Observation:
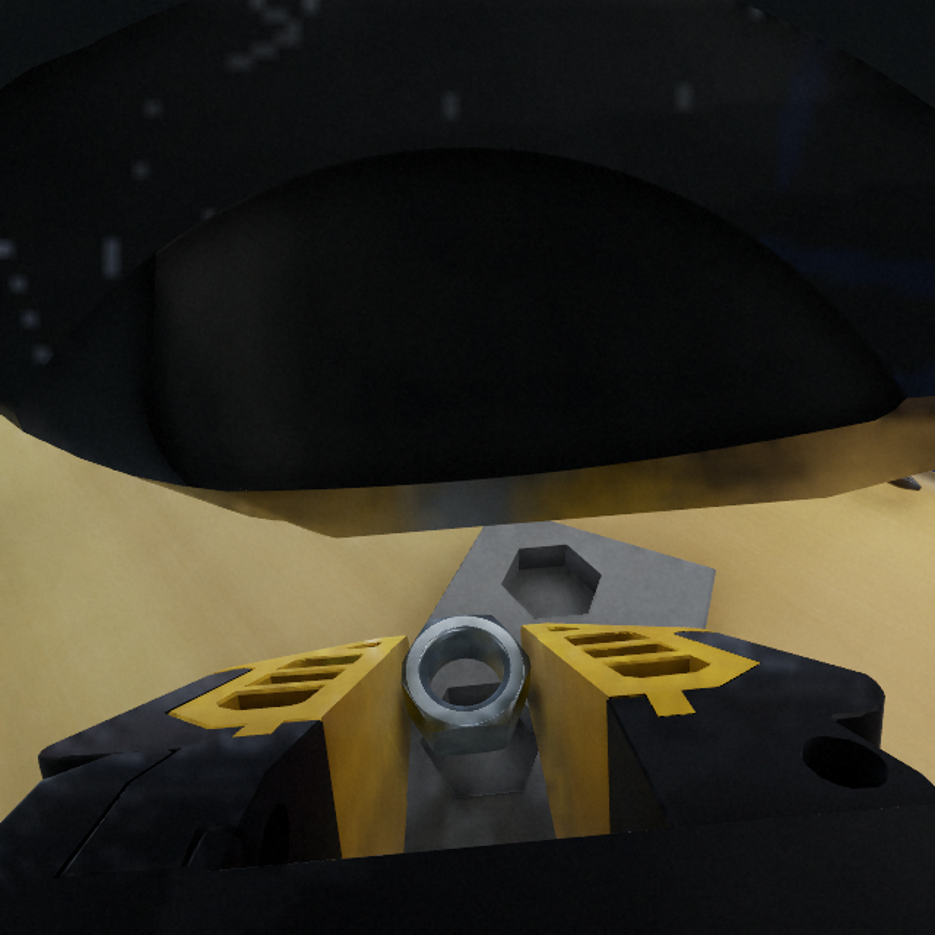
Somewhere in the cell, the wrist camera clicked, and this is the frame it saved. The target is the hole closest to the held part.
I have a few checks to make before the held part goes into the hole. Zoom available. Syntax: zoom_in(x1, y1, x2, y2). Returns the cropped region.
zoom_in(320, 590, 570, 840)
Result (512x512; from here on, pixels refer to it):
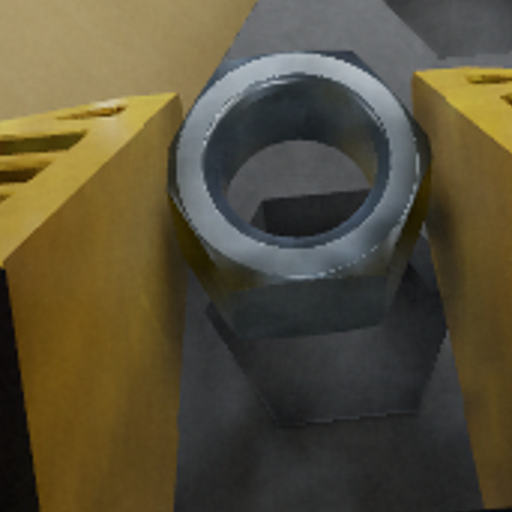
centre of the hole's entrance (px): [334, 298]
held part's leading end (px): [299, 218]
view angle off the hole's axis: 24 degrees
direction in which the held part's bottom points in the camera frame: [0.02, 0.74, 0.67]

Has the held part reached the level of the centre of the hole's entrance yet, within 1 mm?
no
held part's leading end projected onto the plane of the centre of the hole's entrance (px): [306, 301]
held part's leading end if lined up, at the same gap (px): [330, 214]

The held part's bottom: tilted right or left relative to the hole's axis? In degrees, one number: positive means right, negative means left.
-1

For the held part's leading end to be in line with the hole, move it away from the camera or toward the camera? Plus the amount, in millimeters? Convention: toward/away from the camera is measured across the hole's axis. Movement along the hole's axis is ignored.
away, 0.1 mm
